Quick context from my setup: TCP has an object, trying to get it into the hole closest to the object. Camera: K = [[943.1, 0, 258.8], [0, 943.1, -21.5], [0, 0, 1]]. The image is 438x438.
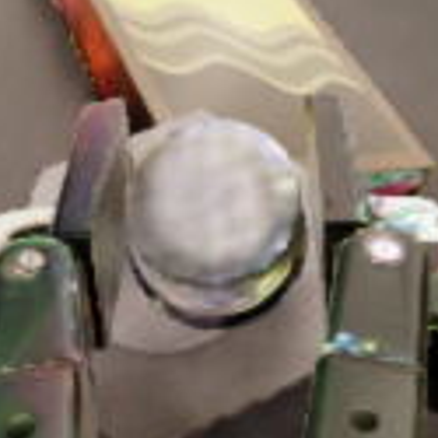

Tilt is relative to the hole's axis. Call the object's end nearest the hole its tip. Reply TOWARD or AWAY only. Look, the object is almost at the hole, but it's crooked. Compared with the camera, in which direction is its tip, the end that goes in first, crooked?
AWAY
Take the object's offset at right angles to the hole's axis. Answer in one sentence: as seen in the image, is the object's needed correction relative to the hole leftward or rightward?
Its needed correction is leftward.
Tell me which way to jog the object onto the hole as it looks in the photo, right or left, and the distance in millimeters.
Left, 9 millimeters
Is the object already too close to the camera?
Yes
